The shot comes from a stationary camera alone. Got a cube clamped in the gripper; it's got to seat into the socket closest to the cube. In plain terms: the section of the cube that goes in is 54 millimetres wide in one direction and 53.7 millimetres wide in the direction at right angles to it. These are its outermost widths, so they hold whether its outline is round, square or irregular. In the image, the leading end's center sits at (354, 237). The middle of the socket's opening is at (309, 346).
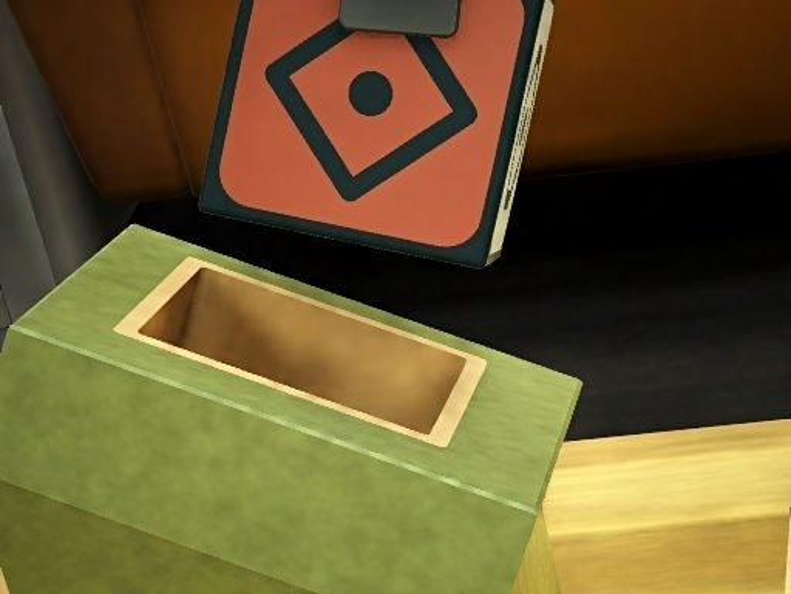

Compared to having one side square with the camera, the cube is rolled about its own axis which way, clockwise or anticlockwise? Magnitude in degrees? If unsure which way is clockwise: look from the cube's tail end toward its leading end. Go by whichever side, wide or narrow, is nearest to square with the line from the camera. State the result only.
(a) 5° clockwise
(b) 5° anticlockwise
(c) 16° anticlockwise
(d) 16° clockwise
a
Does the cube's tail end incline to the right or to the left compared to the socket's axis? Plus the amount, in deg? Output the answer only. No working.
left, 7°
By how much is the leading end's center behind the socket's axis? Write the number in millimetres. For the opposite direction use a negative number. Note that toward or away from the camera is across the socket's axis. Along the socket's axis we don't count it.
1.5
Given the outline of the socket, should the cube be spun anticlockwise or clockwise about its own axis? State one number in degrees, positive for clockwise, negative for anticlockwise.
1
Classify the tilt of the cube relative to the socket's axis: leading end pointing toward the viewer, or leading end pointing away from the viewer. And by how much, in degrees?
toward, 12°
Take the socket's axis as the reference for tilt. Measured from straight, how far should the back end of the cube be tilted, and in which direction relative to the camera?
12°, toward the camera
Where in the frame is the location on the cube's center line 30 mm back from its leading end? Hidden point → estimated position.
(385, 80)
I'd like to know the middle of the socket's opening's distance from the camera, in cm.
54.7 cm
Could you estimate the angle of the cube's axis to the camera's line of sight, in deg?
88°
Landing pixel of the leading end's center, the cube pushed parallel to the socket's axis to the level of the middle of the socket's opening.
(319, 347)
